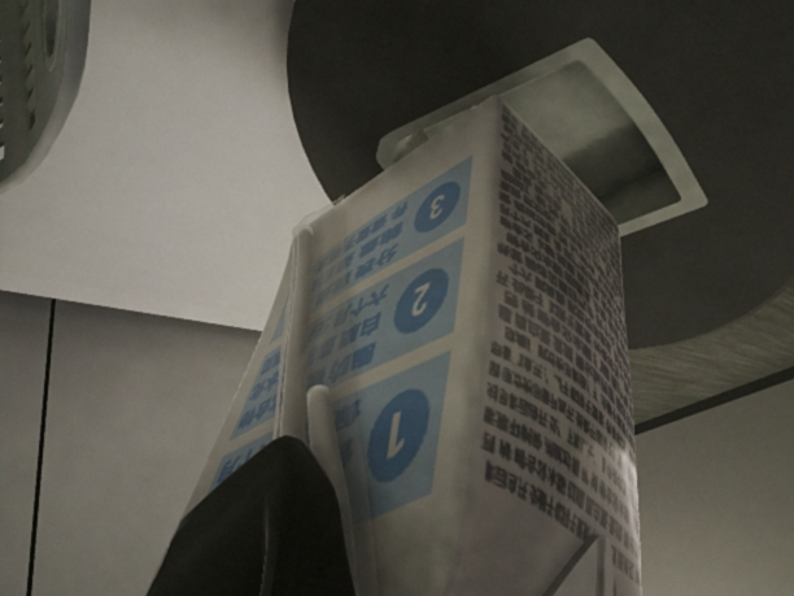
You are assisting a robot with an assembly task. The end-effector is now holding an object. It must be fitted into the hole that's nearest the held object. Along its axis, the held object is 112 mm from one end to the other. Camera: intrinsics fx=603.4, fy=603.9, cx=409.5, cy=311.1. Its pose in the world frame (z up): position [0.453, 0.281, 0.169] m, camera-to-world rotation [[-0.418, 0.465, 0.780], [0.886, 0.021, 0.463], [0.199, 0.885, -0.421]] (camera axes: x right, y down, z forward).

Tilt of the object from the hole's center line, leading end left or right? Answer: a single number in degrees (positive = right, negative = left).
-13
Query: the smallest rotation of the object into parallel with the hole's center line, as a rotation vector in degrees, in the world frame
[11, 12, 8]
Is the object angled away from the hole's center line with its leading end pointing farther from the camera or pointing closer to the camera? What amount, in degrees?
Farther, 13°
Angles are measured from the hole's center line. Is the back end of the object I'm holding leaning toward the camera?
Yes.
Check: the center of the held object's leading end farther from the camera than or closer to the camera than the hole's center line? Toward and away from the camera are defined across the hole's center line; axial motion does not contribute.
Closer
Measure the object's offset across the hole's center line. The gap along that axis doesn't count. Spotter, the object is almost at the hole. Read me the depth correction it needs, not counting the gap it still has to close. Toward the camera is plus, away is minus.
-1.0 mm
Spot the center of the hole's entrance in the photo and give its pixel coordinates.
(518,177)
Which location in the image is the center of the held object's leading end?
(444,222)
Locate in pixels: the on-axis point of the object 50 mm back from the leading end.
(408,390)
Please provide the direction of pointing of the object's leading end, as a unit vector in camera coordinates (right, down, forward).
[0.17, -0.70, 0.69]
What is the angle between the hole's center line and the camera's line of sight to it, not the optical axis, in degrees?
42°
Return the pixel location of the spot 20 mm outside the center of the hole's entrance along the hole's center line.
(490,227)
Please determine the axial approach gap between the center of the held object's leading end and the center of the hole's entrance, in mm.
26.8 mm
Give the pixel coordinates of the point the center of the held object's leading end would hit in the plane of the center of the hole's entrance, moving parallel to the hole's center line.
(487,154)
